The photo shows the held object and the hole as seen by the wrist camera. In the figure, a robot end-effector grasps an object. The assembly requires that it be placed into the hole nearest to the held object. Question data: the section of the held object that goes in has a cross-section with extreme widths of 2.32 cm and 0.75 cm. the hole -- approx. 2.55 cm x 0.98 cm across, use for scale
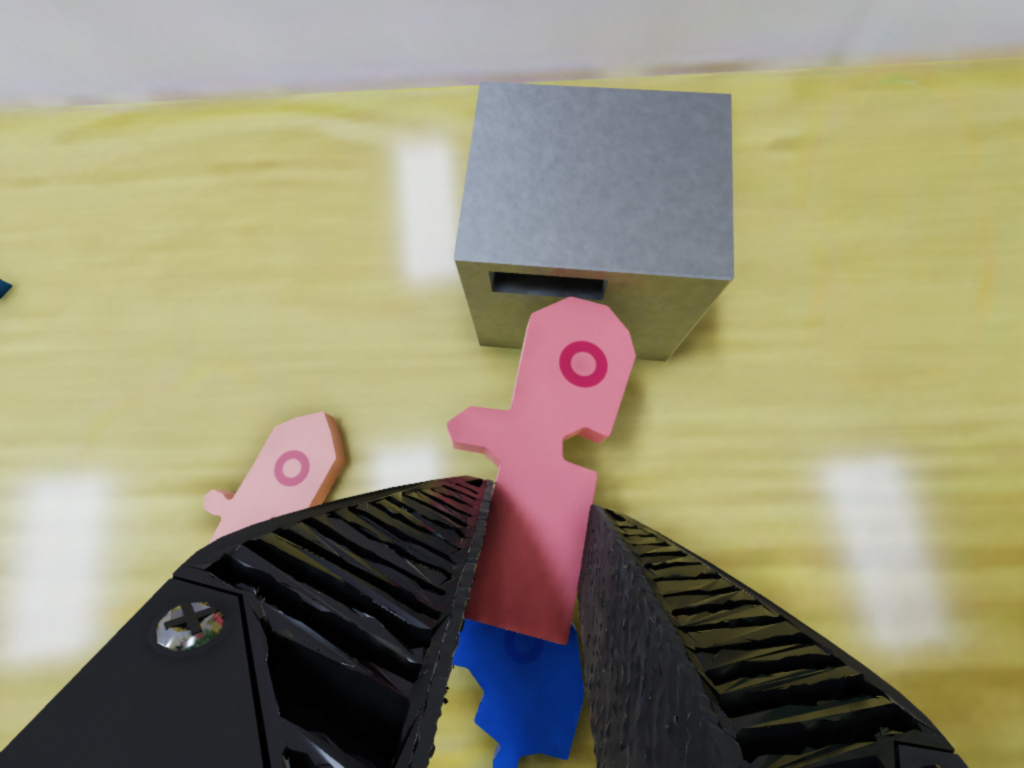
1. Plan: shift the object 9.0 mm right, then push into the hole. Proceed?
Not yet. That move goes the wrong way. Swing the object's back end 9 degrees right and 4 degrees away from the camera, pivoting on its leading end. Roll it 8 degrees counterclockwise, as seen from its back end. Shift the object 9.0 mm left. Then guide it straight in.
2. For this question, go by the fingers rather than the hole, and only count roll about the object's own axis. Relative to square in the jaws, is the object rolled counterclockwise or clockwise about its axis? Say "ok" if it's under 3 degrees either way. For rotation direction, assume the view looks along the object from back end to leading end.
ok
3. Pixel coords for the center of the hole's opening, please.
x=547, y=286
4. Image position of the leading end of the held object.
x=586, y=308
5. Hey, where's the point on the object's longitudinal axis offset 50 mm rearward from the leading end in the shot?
x=530, y=539
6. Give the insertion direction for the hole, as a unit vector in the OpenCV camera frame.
[0.10, -0.96, 0.27]
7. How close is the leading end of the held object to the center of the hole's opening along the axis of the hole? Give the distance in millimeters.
4.4 mm
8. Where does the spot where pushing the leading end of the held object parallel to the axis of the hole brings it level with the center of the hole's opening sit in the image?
x=587, y=289
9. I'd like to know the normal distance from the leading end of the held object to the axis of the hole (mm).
9.0 mm
